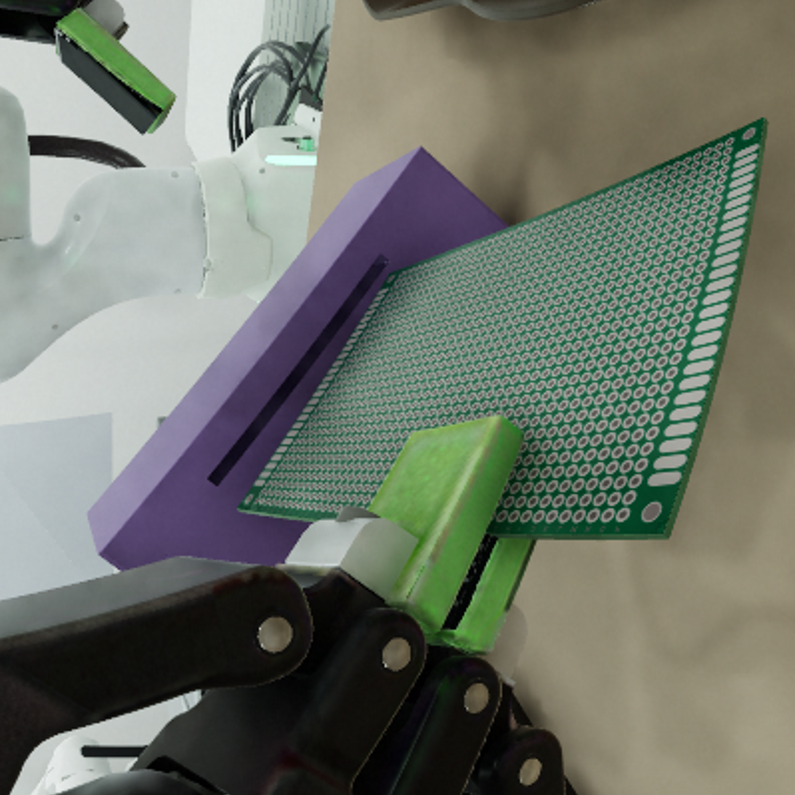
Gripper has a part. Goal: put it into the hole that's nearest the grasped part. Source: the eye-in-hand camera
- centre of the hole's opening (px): (302,367)
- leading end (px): (322,385)
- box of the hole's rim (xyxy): [206, 252, 389, 486]
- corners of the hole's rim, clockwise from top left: (380,252), (389,260), (217,486), (206,478)
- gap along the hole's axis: 15.6 mm
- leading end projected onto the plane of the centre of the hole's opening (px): (303,383)
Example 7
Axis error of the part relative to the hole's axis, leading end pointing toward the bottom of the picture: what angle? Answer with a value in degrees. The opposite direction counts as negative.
7.4
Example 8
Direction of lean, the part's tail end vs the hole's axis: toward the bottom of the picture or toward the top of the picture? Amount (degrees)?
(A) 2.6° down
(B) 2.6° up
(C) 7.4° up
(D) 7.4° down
C
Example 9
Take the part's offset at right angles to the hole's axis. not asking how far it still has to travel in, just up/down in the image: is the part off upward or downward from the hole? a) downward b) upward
a
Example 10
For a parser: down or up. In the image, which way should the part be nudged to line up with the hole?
up
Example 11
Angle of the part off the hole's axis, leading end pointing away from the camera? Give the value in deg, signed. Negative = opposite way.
-10.9
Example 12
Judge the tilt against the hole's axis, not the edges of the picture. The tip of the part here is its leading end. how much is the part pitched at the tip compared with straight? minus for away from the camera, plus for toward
+10.9°
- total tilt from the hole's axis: 13.1°
